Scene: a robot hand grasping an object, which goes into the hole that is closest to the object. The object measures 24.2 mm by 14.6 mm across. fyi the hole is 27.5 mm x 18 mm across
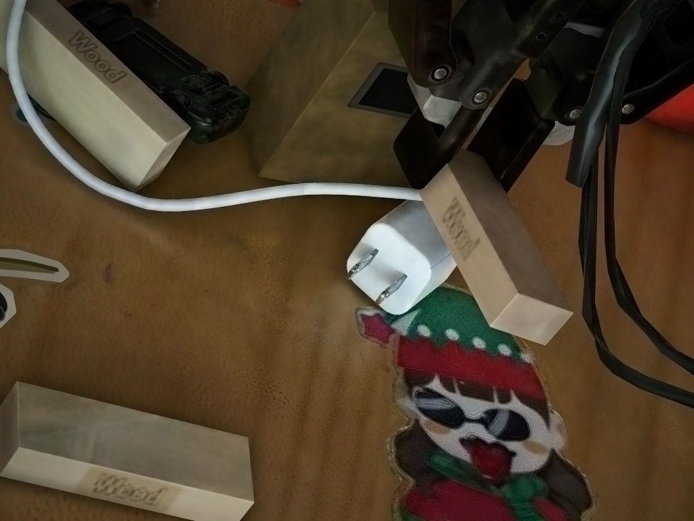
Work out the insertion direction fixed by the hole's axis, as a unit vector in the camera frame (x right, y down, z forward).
[-0.22, -0.78, 0.59]

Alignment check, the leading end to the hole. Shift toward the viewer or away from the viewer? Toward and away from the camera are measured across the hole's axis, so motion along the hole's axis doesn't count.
Toward

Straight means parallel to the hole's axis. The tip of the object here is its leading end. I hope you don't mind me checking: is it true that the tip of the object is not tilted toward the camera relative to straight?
Yes

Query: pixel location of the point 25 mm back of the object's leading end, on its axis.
[473, 213]

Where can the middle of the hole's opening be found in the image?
[406, 93]

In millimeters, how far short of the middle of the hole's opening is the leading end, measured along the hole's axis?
31.0 mm

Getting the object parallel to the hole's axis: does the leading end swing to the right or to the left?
Right

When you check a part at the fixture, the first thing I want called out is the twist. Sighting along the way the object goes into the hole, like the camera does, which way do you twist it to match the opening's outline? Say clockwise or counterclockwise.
counterclockwise

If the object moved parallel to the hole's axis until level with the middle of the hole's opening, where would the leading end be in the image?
[423, 91]

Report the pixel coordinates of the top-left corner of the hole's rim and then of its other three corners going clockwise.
[384, 67], [454, 82], [428, 117], [357, 104]

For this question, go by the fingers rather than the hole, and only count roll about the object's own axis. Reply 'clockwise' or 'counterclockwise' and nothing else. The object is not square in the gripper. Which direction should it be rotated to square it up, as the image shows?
counterclockwise

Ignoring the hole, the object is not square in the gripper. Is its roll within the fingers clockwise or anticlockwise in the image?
Clockwise

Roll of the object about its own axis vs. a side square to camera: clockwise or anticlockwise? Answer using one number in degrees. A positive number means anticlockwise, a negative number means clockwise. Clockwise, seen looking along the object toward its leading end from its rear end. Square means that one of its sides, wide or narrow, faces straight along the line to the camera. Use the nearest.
+30

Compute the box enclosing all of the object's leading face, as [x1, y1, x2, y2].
[405, 135, 486, 189]

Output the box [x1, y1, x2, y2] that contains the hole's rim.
[357, 67, 454, 117]

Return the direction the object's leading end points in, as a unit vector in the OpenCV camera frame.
[-0.33, -0.66, 0.68]
